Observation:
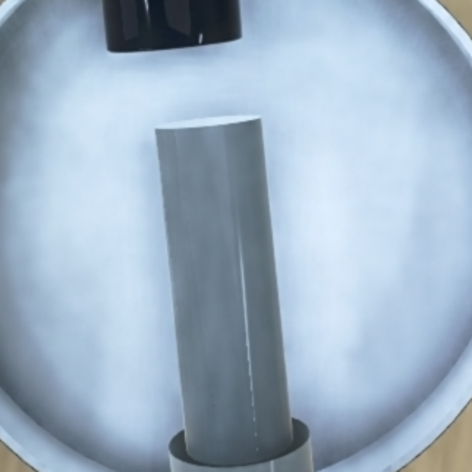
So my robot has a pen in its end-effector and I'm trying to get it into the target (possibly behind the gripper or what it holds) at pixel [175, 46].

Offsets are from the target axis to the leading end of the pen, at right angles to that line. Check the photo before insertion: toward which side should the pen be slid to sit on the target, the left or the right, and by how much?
The left, 2.2 mm

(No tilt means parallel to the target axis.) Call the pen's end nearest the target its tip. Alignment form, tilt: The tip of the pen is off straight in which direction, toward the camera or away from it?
The tip is off straight by 2° away from the camera.
